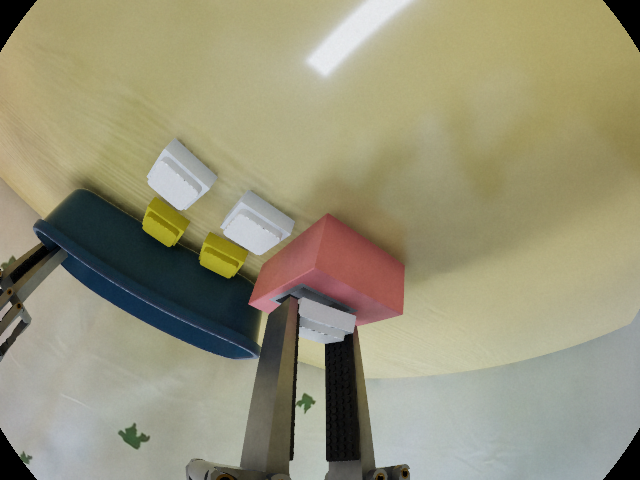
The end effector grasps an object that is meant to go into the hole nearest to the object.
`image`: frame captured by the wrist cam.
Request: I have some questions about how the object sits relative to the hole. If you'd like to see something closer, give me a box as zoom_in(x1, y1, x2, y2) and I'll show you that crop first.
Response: zoom_in(220, 230, 390, 400)
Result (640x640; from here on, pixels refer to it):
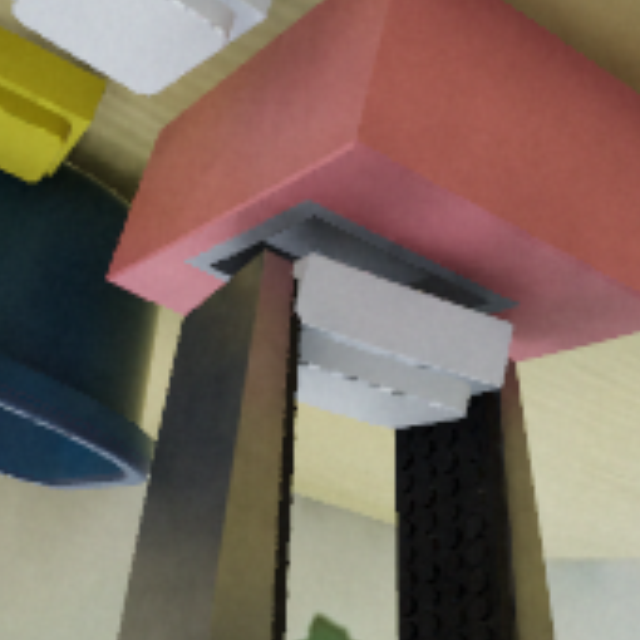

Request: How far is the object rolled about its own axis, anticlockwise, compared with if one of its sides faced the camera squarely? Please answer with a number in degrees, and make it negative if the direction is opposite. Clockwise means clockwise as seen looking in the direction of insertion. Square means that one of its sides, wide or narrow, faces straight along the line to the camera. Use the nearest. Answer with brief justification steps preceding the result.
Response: Across its leading end, its midline runs from [272, 275] to [460, 340]
Square to the camera, that would run from [267, 285] to [472, 333]
So it's rolled about 21° clockwise
Final answer: -21

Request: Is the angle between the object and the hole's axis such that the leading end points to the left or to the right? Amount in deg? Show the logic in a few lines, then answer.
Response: Leading end at [369, 310]
10 mm back along its center line: [354, 373]
If it were straight, that would be at [356, 372]
The difference has a component of 1.1 px to the left
At about 6.98 px/mm, that's 1.1 / 6.98 = 0.2 mm
Its rear end leans asin(0.2 / 10) = 1° that way, so its leading end points to the right
Final answer: right, 1°

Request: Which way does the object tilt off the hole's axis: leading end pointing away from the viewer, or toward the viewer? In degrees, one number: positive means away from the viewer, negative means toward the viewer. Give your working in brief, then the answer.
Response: If it were straight, the object would be seen about 69° from end-on
It's seen about 74° from end-on
Its rear end leans 74 - 69 = 5° away from the viewer, so its leading end points toward the viewer
Final answer: -5

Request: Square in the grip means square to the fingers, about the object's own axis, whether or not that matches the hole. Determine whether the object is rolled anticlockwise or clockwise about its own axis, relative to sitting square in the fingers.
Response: anticlockwise

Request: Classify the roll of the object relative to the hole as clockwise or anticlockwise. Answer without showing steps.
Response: anticlockwise

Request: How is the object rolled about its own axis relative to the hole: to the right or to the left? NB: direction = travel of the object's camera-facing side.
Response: left
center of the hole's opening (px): [345, 285]
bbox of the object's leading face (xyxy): [241, 251, 514, 354]
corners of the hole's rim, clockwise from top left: [208, 265], [314, 215], [492, 302], [368, 337]
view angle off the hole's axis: 68°
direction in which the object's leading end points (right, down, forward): [0.22, -0.82, 0.53]
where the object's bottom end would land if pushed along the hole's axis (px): [376, 281]
